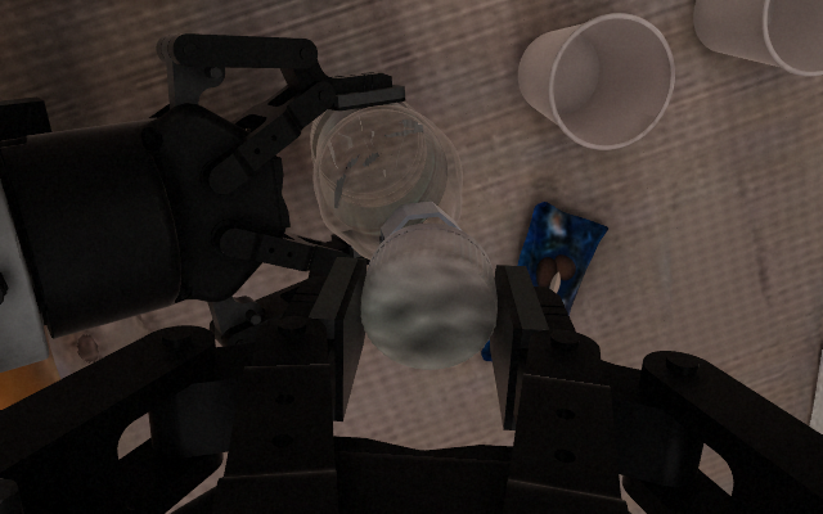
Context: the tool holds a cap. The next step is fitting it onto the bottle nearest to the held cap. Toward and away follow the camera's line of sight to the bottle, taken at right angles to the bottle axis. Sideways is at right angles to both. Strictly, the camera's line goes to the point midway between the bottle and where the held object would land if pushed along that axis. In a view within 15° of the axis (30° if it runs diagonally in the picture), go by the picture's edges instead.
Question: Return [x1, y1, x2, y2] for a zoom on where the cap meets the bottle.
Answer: [300, 80, 610, 390]
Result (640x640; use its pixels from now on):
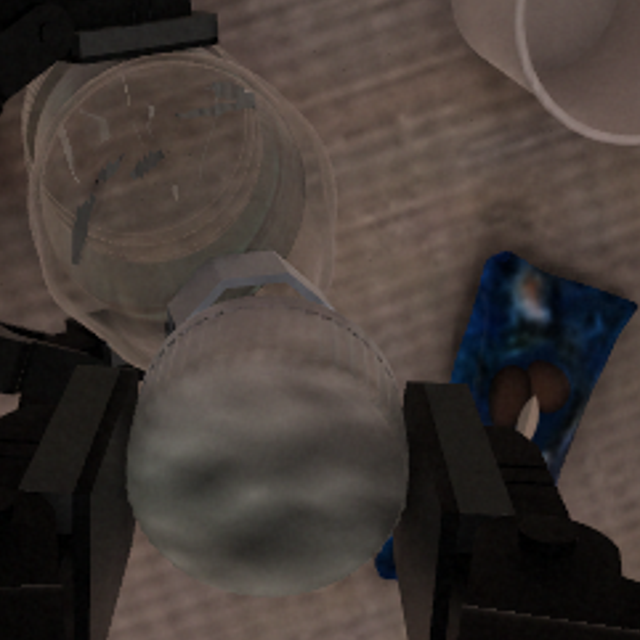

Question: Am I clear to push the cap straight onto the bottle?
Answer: Not yet. Swing the cap's back end 13 degrees to the right, pivoting on its leading end. Move the cap 2.6 mm to the right and 8.3 mm further from the camera. Then push it straight on.

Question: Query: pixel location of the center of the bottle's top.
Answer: (259, 353)

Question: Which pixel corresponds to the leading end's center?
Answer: (269, 413)

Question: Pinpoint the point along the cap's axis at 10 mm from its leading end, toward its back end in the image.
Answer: (267, 454)

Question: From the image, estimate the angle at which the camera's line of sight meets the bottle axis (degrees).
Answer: 21

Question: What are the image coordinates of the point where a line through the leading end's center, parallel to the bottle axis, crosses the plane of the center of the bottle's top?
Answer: (220, 315)

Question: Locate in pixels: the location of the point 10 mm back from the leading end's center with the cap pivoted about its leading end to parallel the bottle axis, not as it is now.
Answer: (285, 445)
